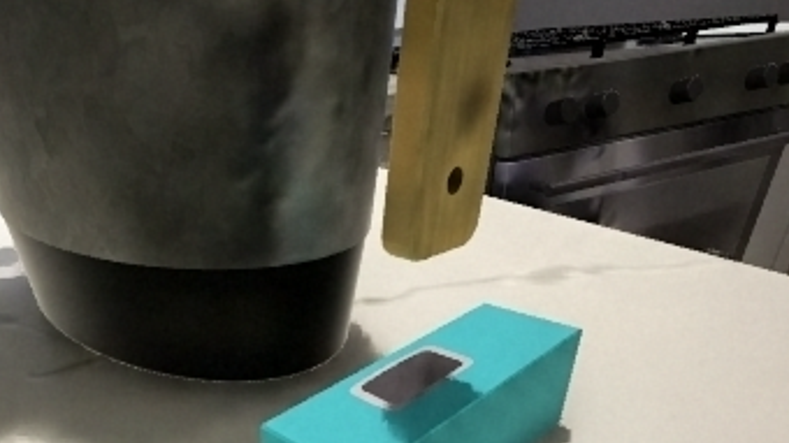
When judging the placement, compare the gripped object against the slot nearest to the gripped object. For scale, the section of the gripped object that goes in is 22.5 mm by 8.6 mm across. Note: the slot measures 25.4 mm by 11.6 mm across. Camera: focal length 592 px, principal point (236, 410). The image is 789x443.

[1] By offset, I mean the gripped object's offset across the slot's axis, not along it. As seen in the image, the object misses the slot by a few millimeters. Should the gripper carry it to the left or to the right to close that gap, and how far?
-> To the left, 0.9 mm
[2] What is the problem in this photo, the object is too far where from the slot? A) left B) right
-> B
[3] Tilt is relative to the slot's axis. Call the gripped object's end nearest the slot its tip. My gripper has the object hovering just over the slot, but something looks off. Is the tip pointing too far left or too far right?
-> Too far left.
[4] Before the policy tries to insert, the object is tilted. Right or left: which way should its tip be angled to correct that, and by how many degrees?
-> Right, 3 degrees
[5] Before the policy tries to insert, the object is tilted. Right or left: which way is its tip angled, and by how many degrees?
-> Left, 3 degrees
